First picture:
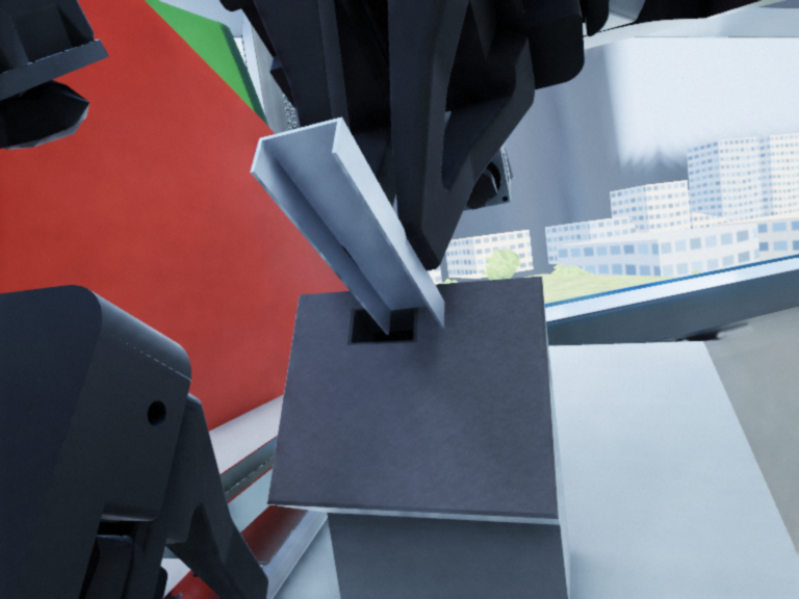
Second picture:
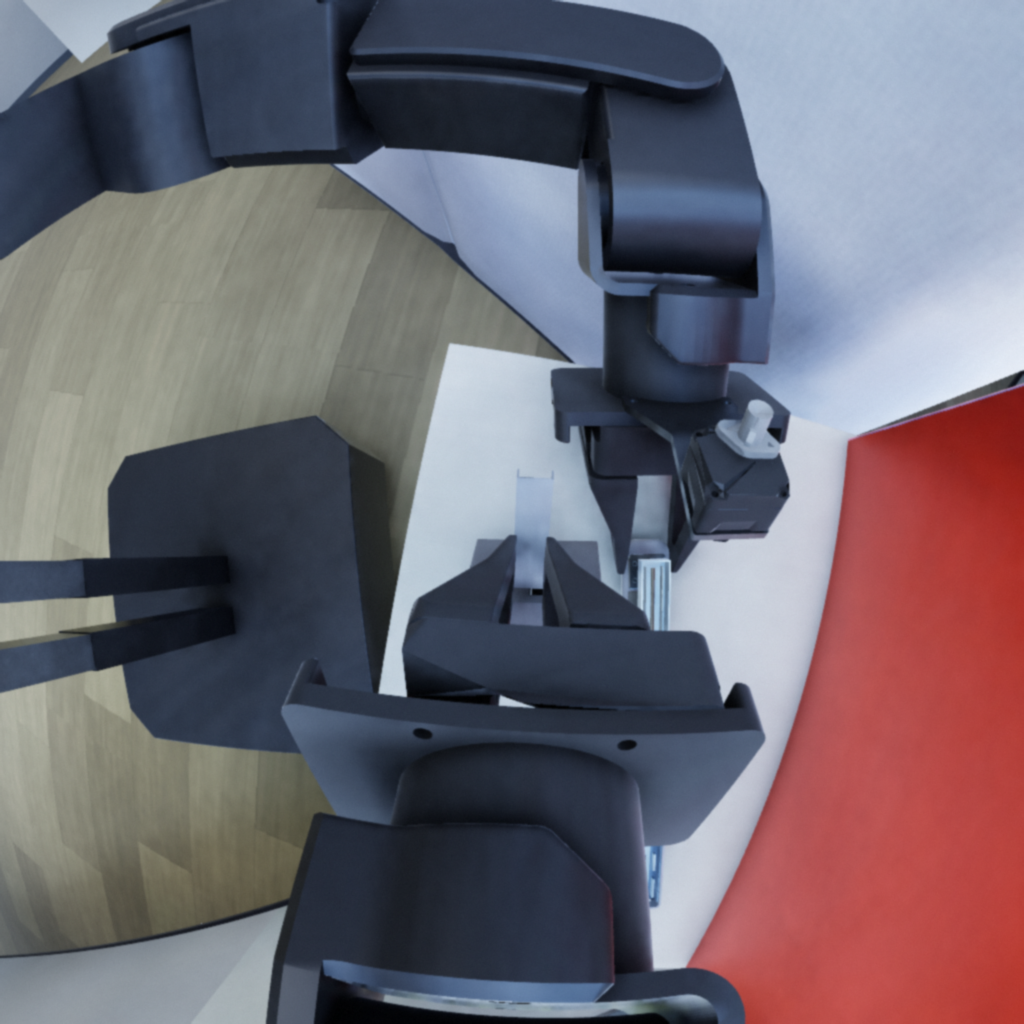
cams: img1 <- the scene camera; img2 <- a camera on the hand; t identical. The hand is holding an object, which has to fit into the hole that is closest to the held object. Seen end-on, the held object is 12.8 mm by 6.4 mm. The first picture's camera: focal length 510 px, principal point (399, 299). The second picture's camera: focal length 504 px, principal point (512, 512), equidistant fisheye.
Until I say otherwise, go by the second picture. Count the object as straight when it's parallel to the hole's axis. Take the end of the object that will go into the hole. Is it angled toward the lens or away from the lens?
Away from the lens

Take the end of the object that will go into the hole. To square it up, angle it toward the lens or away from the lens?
Toward the lens

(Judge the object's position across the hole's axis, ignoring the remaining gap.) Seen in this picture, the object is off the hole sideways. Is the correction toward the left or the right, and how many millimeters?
Toward the right, 8.3 mm

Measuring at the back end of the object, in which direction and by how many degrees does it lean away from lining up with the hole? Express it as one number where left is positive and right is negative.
-4°

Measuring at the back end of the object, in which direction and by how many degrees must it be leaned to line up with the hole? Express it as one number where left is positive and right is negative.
+4°
